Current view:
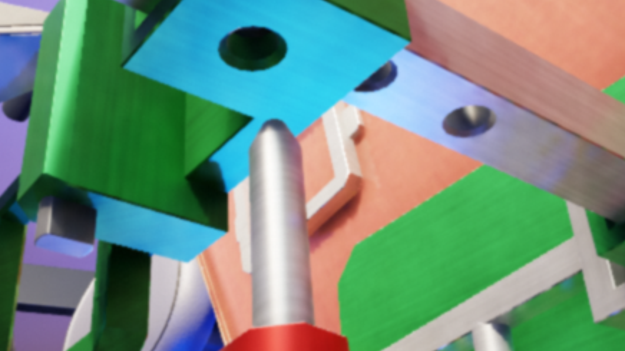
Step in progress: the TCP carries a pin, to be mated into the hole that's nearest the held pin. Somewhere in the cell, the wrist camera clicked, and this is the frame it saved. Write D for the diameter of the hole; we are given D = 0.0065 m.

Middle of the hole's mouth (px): (252, 48)
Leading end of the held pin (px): (273, 125)
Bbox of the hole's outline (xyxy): [224, 29, 280, 65]
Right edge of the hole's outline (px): (280, 47)
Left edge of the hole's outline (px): (224, 49)
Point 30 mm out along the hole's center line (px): (261, 267)
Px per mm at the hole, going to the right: 8.1
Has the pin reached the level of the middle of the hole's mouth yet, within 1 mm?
No
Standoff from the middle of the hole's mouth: 12 mm
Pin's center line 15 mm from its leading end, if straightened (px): (280, 240)
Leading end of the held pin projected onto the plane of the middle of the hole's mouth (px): (269, 44)
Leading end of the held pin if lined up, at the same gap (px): (256, 129)
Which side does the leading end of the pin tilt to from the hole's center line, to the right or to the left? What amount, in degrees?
0°
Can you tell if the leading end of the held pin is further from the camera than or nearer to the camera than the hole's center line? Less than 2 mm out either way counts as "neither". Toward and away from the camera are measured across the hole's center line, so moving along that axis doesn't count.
neither
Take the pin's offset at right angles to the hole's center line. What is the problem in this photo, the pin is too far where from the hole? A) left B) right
B
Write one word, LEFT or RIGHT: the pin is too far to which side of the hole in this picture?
RIGHT
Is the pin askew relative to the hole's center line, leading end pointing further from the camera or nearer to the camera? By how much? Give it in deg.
7° further
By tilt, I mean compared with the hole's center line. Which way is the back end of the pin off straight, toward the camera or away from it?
Toward the camera, by 7°.
